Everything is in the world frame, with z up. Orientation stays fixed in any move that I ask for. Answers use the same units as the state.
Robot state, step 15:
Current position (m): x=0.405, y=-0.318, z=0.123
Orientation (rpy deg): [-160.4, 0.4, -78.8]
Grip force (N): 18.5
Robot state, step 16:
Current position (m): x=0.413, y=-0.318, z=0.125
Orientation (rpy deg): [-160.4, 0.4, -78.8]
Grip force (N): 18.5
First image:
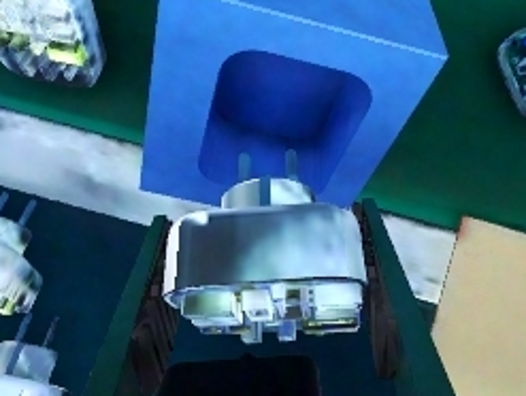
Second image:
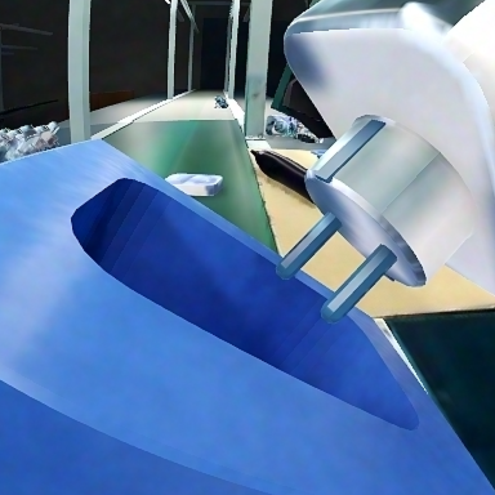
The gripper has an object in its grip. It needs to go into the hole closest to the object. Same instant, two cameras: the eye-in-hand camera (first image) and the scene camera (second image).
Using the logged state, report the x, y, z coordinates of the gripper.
x=0.413, y=-0.318, z=0.125
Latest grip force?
18.5 N
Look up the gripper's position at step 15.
x=0.405, y=-0.318, z=0.123
